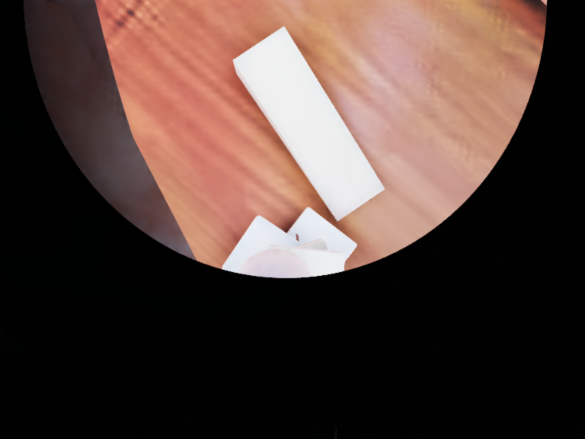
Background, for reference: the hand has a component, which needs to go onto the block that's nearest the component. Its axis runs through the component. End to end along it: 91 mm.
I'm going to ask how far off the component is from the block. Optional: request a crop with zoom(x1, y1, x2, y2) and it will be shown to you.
zoom(170, 180, 380, 390)
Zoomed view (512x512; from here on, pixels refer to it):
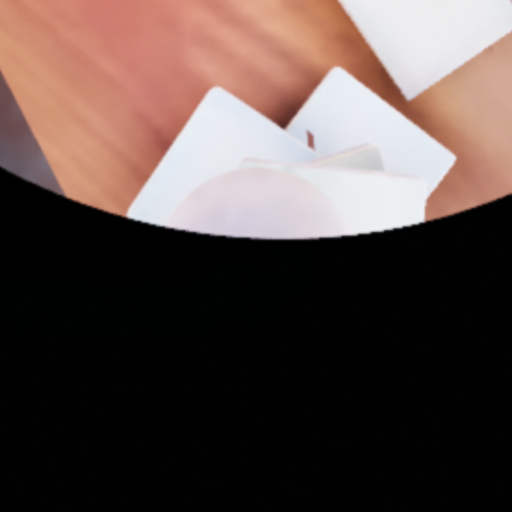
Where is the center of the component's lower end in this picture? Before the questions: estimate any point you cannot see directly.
(257, 267)
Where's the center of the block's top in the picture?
(324, 266)
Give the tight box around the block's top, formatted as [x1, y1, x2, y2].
[218, 159, 429, 373]
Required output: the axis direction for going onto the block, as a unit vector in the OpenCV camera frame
[-0.02, 0.02, 1.00]
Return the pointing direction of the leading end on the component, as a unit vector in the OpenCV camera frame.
[-0.03, -0.04, 1.00]
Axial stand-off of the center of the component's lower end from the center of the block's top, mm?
Unclear from nearly end-on: about 0 to 7 mm. A look from the side would settle it.
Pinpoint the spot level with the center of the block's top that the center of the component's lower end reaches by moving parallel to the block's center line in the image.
(257, 264)
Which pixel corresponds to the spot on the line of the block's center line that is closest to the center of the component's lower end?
(325, 268)
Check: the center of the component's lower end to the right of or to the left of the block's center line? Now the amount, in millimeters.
10 mm left
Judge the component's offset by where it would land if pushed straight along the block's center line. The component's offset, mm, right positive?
-10 mm
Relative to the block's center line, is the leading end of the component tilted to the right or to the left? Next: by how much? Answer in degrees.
0°
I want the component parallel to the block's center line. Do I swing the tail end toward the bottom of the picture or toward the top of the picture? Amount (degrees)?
3° up
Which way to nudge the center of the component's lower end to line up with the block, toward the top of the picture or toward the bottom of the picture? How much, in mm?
0 mm
